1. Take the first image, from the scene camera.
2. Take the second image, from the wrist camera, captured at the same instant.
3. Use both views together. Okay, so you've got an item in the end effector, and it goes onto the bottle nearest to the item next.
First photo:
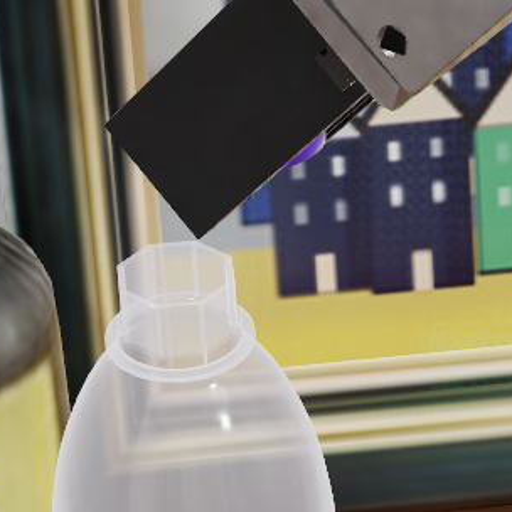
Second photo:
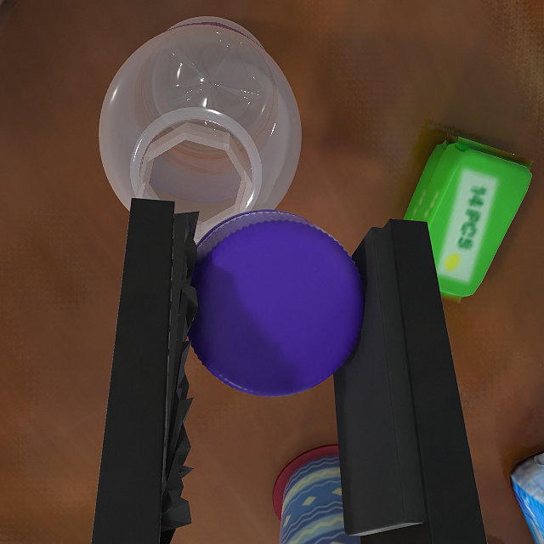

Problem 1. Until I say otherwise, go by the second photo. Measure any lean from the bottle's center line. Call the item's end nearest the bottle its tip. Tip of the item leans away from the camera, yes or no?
Yes
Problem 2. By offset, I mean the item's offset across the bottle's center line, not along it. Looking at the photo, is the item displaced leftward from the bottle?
No
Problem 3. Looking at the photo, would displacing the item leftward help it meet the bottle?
Yes
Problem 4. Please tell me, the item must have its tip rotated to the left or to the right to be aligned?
To the right.
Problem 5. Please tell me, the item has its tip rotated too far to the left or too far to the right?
Too far to the left.
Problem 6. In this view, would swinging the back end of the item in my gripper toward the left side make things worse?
No
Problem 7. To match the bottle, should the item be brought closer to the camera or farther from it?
Closer
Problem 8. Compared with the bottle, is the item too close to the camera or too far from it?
Too far
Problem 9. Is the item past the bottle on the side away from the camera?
Yes
